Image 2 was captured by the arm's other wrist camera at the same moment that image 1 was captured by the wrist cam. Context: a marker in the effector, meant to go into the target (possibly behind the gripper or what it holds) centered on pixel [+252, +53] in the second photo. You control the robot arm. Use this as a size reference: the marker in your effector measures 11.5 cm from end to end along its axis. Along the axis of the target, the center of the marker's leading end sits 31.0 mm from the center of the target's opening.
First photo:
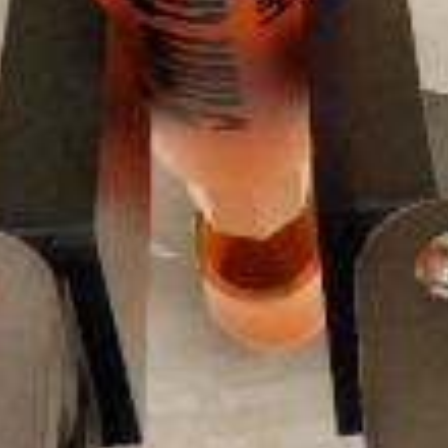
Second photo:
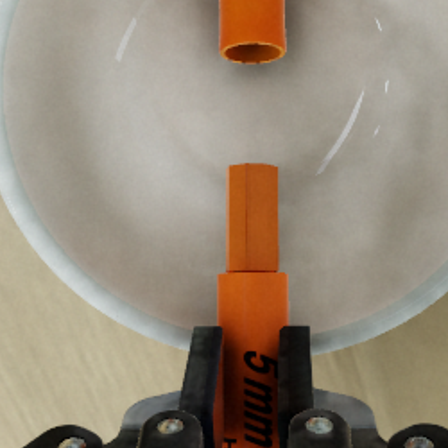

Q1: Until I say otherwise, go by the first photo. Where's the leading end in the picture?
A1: [250, 180]
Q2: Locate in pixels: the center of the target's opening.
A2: [259, 233]
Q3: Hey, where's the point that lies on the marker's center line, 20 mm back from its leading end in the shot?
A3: [239, 124]
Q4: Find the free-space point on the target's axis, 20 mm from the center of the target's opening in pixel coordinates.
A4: [250, 191]
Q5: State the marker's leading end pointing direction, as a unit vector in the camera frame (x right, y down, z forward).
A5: [0.07, 0.39, 0.92]
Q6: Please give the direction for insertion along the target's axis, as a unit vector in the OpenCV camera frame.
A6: [0.08, 0.39, 0.92]
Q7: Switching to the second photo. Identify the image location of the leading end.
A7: [251, 168]
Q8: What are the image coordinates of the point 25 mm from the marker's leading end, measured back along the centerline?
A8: [252, 266]
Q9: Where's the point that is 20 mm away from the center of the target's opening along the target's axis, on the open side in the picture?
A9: [253, 127]
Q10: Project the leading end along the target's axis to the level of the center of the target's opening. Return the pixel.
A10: [250, 51]
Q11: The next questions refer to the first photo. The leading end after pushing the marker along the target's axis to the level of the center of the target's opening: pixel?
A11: [264, 247]
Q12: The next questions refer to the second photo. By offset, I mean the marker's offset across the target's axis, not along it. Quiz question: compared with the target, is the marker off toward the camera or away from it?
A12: Toward it
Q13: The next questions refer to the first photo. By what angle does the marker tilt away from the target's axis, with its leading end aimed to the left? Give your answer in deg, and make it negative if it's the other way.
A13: 0
